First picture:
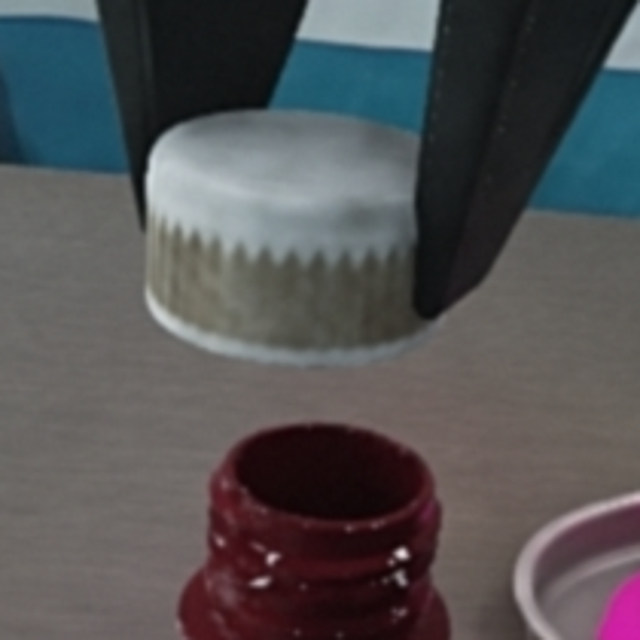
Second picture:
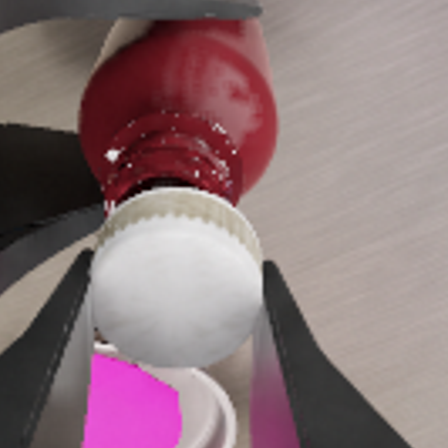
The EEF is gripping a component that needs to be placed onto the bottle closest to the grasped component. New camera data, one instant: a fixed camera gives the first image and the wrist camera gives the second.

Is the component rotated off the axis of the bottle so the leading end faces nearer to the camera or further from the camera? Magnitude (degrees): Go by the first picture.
Further, 1 deg
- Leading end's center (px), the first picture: (296, 302)
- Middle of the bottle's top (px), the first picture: (329, 470)
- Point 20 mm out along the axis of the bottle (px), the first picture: (345, 301)
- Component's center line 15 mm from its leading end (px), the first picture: (305, 152)
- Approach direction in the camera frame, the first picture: [-0.08, 0.81, 0.58]
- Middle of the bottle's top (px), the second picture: (165, 221)
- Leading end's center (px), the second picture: (177, 259)
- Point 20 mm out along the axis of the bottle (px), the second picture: (159, 276)
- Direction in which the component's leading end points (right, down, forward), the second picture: [0.00, -0.33, 0.94]
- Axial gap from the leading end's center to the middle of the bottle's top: 20 mm
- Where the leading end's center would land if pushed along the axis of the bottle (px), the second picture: (182, 205)
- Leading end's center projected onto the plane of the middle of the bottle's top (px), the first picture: (284, 475)

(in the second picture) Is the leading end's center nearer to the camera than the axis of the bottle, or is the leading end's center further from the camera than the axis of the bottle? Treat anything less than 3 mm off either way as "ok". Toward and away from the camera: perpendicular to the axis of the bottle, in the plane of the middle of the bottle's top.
Nearer

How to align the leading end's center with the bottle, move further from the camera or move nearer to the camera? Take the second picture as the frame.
Further
